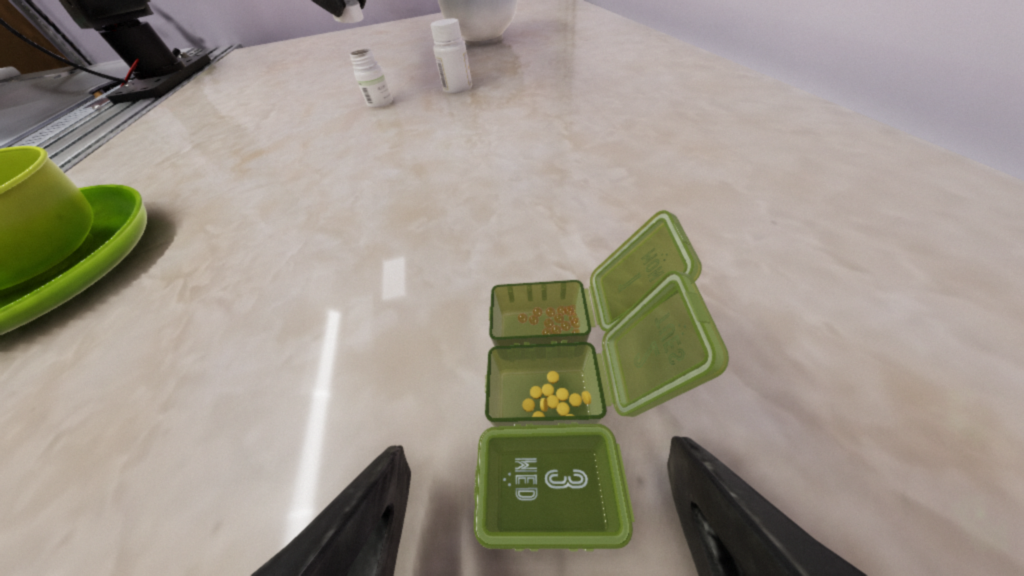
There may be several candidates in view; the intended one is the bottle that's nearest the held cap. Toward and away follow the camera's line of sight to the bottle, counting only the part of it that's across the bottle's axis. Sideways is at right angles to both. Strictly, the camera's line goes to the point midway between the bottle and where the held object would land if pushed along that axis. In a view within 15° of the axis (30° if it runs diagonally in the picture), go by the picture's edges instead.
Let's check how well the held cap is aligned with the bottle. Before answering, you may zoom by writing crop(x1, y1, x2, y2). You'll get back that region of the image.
crop(300, 0, 400, 100)
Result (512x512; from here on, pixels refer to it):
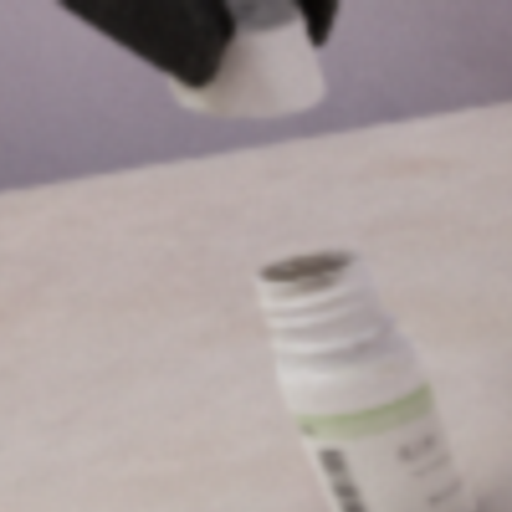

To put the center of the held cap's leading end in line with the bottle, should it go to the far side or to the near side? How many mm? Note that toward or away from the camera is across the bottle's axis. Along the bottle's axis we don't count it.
Hard to tell from this view: somewhere between 2 mm to the near side and 16 mm to the far side. I'd look again from closer, or from another side.

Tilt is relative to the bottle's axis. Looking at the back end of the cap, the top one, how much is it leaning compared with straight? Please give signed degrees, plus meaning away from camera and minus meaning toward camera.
-8.1°

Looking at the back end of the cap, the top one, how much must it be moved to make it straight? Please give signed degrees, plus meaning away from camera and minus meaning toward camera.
+8.1°

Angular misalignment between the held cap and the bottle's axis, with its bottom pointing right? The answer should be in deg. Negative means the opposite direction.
-6.5
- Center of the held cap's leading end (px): [250, 93]
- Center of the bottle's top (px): [308, 265]
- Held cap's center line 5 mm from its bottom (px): [240, 58]
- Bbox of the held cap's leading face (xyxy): [174, 69, 325, 118]
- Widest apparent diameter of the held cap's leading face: 151 px
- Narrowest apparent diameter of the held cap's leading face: 49 px
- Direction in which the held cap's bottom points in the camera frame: [-0.06, 0.55, 0.83]
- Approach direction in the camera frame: [0.10, 0.62, 0.78]
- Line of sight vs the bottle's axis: 79.7°
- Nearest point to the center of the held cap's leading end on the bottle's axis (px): [239, 93]
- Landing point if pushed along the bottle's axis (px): [318, 266]
